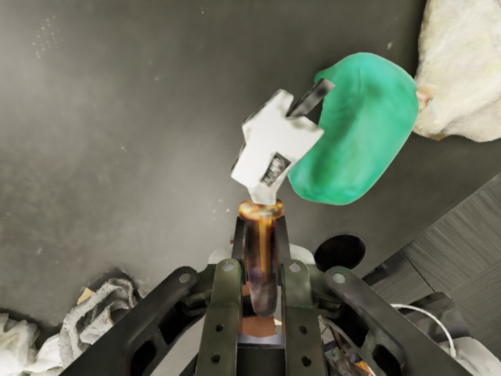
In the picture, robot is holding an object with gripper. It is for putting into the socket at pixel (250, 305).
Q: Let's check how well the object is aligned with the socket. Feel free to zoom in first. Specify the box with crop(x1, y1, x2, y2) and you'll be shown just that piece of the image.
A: crop(210, 230, 350, 370)
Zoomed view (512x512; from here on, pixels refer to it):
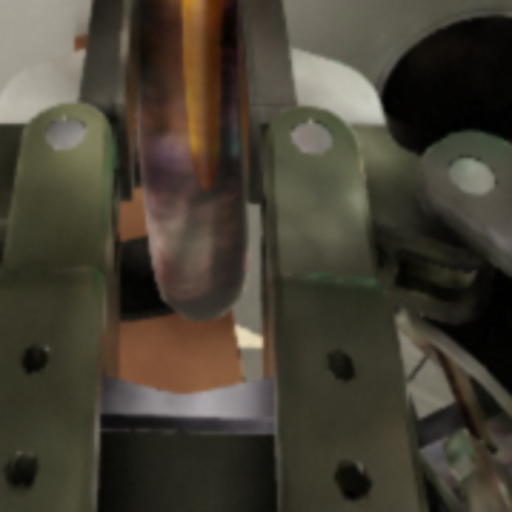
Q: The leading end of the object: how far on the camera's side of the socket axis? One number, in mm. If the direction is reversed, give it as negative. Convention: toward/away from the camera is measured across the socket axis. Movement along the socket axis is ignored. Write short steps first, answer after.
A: Leading end at (203, 304), socket at (146, 275)
Gap along the axis ≈ 2.3 mm
Pushed straight in, it lands at (204, 310)
Its miss has a component of 49.4 px nearer to the camera
Scale that way ≈ 3.96 px/mm
Offset = 49.4 / 3.96 = 12.5 mm
Answer: 12.5
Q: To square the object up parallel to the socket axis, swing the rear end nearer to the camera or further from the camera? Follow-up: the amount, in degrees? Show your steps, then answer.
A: Leading end at (203, 304)
50 mm back along its center line: (199, 150)
If it were straight, that would be at (172, 148)
The difference has a component of 7.4 px nearer to the camera
At about 3.9 px/mm, that's 7.4 / 3.9 = 1.9 mm
Its rear end leans asin(1.9 / 50) = 2° that way, so its leading end points further from the camera
Answer: further, 2 degrees
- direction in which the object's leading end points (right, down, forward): [0.05, 0.89, 0.46]
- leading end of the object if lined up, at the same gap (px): (145, 269)
